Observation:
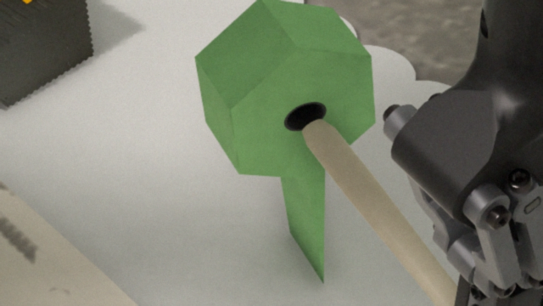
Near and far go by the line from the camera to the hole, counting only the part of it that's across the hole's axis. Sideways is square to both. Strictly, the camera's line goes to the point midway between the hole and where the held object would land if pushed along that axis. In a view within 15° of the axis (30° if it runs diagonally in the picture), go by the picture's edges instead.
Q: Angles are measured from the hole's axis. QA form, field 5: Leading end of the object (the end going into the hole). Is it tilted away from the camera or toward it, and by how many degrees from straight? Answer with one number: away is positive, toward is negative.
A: -17.1°
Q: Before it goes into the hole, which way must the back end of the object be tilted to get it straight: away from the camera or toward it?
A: The back end must be tilted 17.1° toward the camera.
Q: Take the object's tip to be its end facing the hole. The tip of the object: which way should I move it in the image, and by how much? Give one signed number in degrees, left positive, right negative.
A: -2.2°
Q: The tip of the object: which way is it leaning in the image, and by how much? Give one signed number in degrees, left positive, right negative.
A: 2.2°
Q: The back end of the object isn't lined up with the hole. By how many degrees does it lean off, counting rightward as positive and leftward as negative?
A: +2.2°
